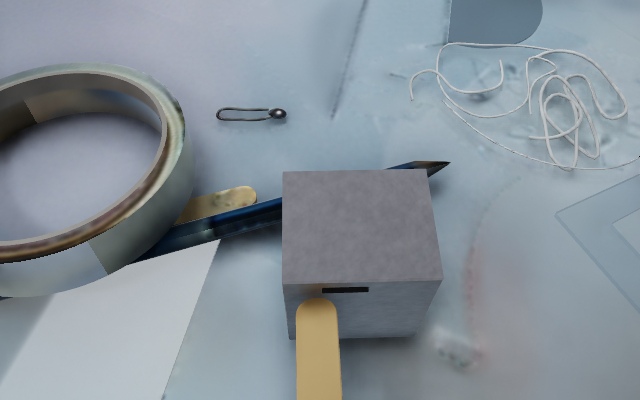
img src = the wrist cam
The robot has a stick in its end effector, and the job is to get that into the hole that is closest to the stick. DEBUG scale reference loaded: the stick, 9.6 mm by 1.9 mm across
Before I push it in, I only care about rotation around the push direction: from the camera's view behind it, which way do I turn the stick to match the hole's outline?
Clockwise

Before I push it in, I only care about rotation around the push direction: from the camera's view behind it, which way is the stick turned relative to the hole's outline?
Counterclockwise

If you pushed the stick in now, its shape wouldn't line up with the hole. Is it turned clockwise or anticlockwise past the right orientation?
It's turned anticlockwise past it.

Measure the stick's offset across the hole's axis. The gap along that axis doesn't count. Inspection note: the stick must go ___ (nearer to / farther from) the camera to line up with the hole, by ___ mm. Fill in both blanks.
Nearer to, 2.9 mm

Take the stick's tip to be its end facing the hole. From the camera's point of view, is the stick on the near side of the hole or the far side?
The far side.

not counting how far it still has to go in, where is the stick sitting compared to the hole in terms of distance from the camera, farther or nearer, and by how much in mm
farther, 2.9 mm

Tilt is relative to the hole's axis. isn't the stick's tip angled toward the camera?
no

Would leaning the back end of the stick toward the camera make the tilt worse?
Yes

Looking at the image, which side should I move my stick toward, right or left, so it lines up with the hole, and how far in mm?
Right, 7.1 mm

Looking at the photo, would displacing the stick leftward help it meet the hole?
No

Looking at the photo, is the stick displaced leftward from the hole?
Yes
